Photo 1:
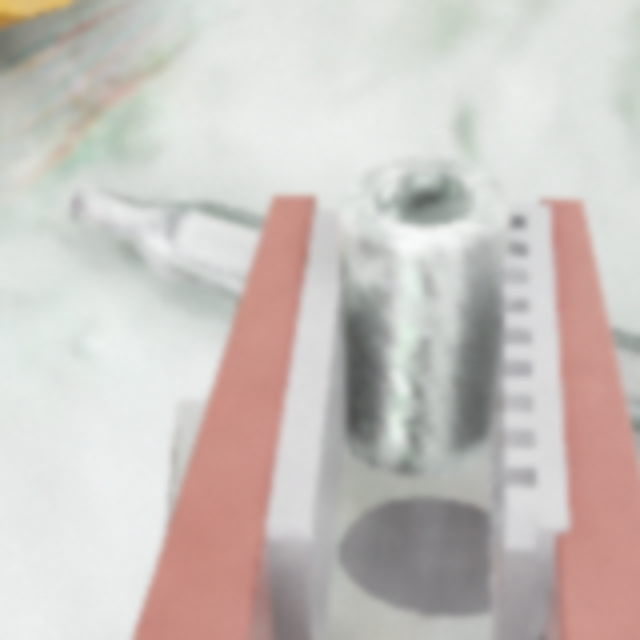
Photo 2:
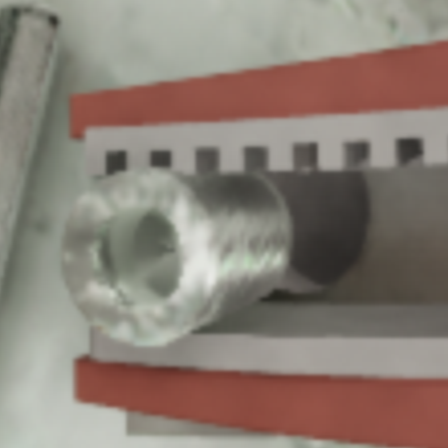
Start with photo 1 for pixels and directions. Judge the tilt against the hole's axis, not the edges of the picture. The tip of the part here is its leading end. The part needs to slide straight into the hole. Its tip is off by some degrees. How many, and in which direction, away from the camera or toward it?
7.7 degrees, away from the camera.
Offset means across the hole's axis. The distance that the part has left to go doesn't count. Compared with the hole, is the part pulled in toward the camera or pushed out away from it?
Pushed out
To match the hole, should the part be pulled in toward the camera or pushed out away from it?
Pulled in
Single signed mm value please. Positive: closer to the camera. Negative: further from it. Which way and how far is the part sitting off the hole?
-2.4
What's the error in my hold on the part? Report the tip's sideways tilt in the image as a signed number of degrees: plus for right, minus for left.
4.9°
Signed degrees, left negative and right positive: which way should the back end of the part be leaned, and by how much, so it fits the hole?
+4.9°
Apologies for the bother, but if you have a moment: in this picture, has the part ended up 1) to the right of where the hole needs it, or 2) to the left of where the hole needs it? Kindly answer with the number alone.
2
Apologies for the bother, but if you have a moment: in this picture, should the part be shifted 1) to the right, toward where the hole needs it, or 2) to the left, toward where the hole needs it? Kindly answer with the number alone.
1
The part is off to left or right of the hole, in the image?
Left
